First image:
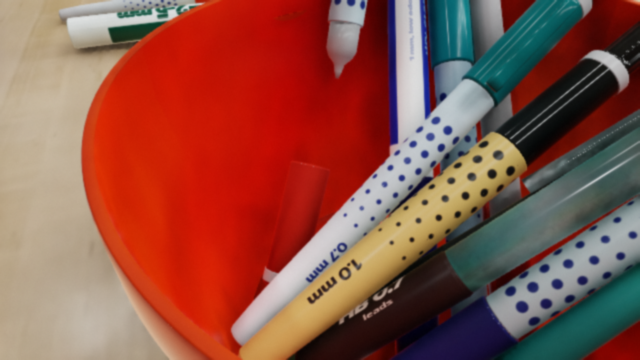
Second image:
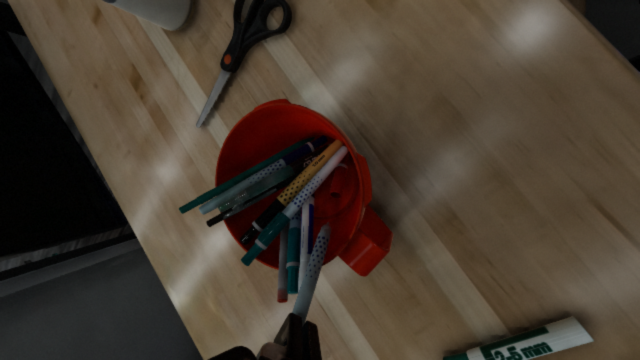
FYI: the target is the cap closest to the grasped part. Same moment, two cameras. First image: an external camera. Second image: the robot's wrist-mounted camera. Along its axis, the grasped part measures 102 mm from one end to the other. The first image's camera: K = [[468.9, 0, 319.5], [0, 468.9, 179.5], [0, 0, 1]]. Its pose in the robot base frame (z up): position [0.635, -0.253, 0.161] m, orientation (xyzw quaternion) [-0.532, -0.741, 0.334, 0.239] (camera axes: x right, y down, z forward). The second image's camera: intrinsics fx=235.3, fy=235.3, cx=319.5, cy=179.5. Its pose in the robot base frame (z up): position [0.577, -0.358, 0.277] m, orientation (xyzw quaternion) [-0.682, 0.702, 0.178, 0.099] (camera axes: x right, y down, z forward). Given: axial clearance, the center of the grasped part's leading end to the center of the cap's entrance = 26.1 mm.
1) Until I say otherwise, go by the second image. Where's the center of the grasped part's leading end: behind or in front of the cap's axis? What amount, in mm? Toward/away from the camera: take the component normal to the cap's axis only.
2.5 mm behind
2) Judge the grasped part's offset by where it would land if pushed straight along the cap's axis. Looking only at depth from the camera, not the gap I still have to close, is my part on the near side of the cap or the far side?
It's on the far side.
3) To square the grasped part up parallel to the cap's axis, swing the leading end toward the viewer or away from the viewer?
toward
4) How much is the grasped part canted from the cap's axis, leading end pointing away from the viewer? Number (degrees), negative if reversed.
12
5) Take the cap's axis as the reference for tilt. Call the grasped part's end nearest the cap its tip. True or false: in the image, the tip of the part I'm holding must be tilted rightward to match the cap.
False
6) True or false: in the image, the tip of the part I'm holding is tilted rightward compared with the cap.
True
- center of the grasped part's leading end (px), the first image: (336, 78)
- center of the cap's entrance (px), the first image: (310, 165)
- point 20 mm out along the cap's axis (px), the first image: (326, 96)
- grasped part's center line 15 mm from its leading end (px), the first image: (345, 24)
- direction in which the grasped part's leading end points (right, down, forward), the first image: [-0.15, 0.98, 0.16]
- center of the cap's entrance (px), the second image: (335, 195)
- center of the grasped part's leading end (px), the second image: (328, 221)
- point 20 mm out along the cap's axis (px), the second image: (330, 214)
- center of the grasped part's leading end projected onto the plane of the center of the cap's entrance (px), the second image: (334, 196)
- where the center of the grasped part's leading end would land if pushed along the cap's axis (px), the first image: (316, 167)
